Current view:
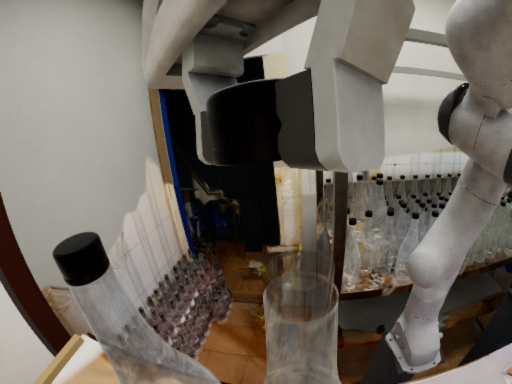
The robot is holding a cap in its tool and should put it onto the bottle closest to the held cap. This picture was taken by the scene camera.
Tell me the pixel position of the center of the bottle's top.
(300, 267)

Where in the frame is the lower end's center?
(270, 155)

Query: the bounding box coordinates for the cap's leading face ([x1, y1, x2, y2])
[215, 148, 325, 166]

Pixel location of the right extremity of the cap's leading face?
(325, 149)

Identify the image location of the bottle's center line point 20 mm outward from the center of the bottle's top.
(298, 213)

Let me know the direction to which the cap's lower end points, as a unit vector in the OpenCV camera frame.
[0.14, 0.96, 0.24]

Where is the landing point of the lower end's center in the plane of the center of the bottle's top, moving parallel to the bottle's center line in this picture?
(280, 272)

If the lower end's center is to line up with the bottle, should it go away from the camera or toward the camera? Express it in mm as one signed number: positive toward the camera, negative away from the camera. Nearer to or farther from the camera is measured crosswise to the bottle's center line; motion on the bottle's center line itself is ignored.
-1.9

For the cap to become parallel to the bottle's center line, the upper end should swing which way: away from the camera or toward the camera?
Toward

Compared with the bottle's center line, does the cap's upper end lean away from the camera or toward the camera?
Away

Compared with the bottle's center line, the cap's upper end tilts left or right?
Left

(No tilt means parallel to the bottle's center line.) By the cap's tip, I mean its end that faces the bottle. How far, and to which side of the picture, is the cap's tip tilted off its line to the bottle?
2° to the right
